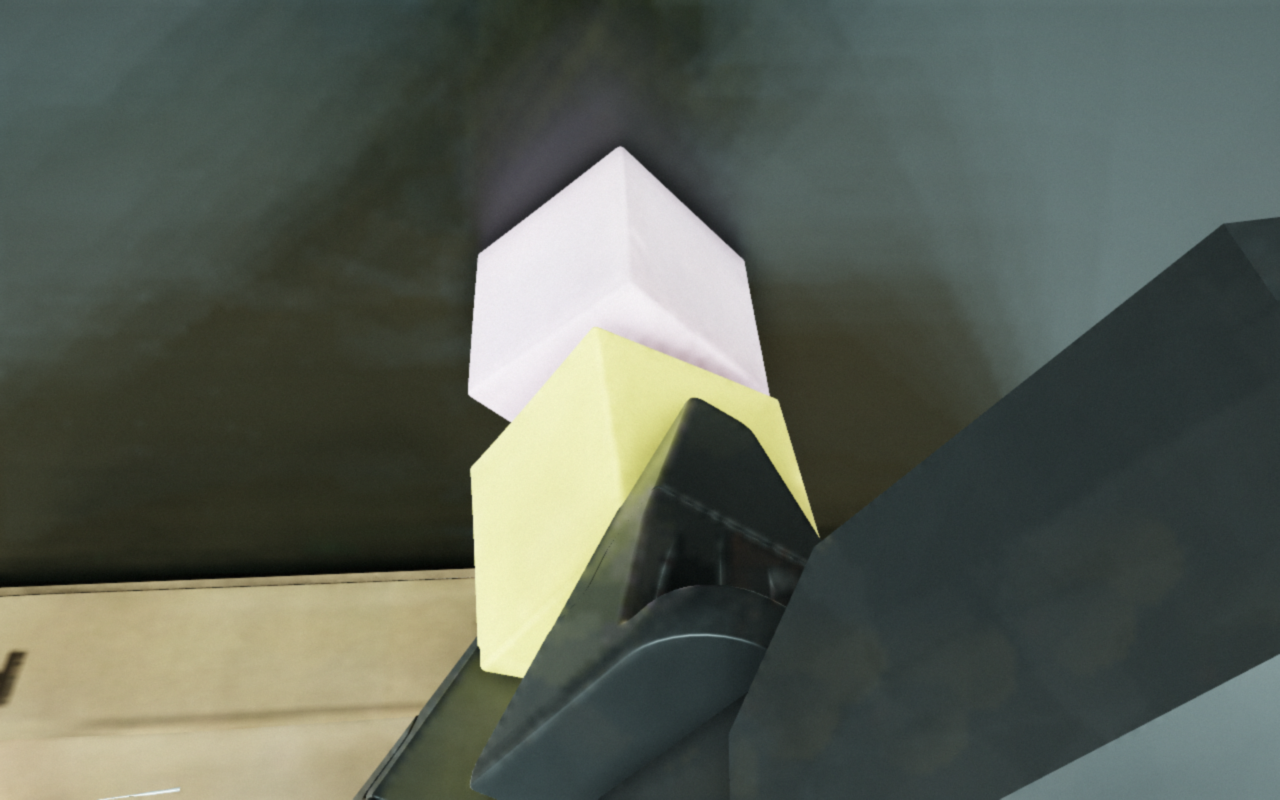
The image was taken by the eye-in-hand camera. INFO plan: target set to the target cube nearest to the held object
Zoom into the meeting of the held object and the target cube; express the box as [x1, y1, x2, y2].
[330, 0, 970, 640]
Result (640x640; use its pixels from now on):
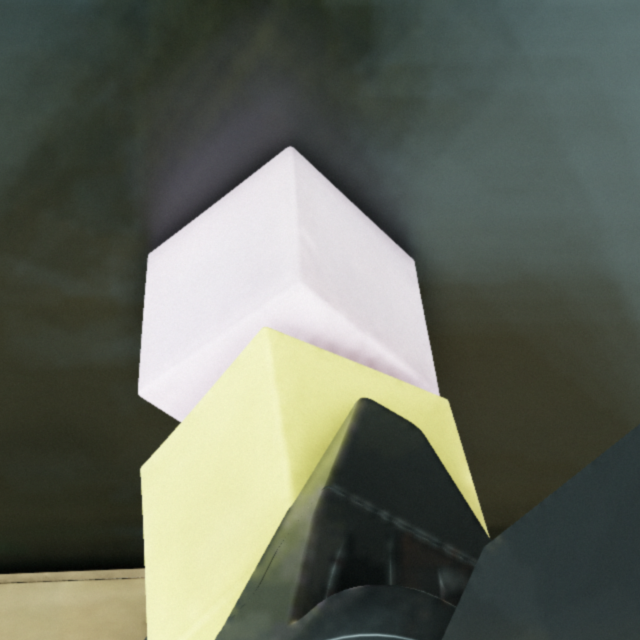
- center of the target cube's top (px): [290, 398]
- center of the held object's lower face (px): [292, 431]
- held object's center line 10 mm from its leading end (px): [301, 483]
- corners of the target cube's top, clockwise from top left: [133, 395], [299, 281], [443, 400], [283, 492]
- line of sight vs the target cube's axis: 48 deg
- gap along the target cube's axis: 8.8 mm
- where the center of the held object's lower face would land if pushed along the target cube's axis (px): [290, 389]
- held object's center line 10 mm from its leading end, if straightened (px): [295, 483]
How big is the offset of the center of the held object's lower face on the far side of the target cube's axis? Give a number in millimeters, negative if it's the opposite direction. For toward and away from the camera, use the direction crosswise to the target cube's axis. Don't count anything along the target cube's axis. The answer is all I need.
-2.0
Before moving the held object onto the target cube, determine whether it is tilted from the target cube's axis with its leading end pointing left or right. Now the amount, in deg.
left, 5 deg
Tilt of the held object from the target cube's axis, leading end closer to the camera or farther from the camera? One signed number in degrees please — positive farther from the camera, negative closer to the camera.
0
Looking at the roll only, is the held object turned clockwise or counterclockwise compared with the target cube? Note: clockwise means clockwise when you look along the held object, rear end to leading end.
counterclockwise
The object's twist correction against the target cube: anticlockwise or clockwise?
The twist correction is clockwise.
